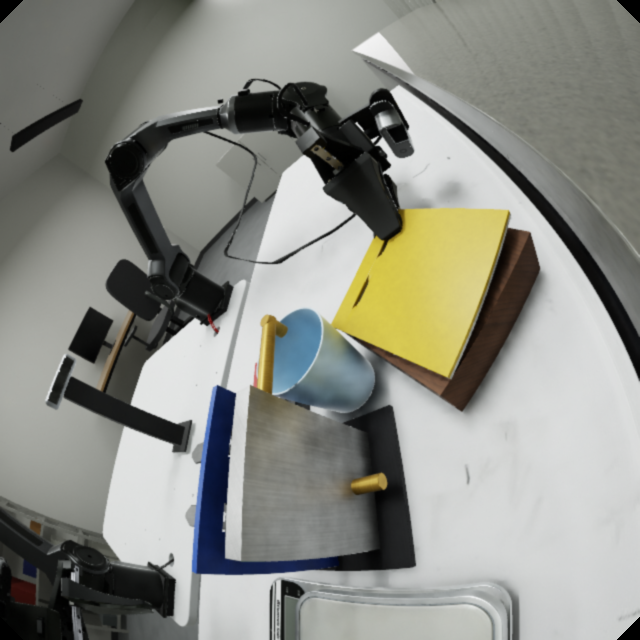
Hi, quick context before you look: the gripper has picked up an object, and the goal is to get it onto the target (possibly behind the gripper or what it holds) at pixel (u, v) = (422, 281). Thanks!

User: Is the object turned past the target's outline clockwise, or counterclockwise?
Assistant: counterclockwise

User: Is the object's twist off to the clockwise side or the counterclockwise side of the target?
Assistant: counterclockwise

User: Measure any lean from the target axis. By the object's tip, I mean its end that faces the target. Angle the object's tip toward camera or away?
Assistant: toward

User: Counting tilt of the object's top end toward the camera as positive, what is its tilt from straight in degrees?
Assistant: 3.3°

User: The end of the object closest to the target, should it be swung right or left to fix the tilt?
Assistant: It should be swung left.

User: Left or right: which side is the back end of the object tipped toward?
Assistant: Left

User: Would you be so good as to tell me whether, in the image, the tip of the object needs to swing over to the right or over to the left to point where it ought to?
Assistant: It needs to swing 5.0° over to the left.
